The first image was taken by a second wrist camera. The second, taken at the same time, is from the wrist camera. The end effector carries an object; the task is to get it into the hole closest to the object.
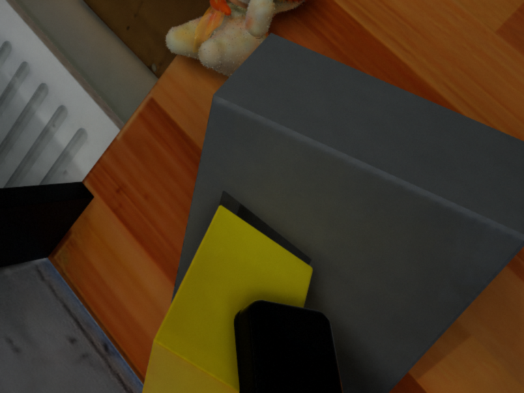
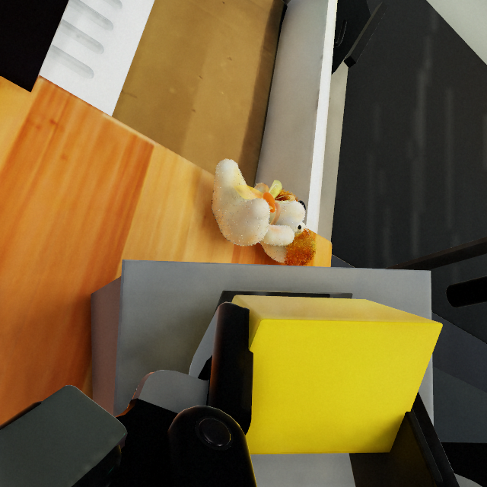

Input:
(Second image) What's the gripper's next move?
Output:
Swing the object's back end 2.6° left and 7.2° up in the image, pivoting on its leading end. Move the object 2.2 mm left and 1.3 mm up in the image. Then slide it straight in.
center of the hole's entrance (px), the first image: (252, 271)
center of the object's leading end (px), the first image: (249, 283)
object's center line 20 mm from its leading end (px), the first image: (227, 345)
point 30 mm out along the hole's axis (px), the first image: (203, 359)
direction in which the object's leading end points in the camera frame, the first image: [0.25, -0.62, 0.75]
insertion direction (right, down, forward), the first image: [0.37, -0.60, 0.70]
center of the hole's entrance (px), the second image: (272, 337)
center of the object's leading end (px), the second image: (283, 343)
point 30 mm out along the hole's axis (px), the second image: (293, 347)
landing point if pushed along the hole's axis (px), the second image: (279, 342)
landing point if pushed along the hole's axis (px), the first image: (257, 268)

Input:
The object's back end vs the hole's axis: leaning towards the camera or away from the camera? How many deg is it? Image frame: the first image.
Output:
towards, 3.4°
